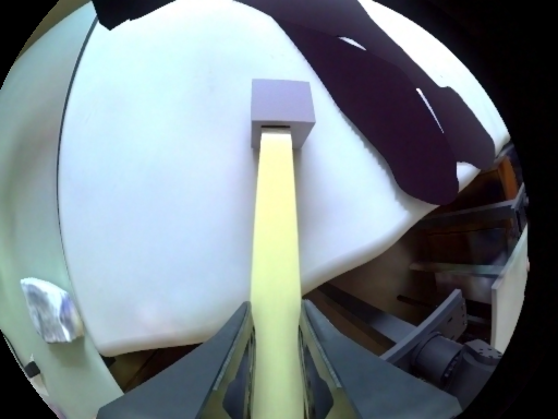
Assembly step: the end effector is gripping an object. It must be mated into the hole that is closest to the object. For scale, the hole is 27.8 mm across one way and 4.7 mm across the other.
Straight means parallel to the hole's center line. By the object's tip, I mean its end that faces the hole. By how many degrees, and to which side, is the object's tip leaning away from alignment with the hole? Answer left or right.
2 degrees, right
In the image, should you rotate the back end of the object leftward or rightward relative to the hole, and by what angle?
Rightward, 2°
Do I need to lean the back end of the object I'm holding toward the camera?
No.
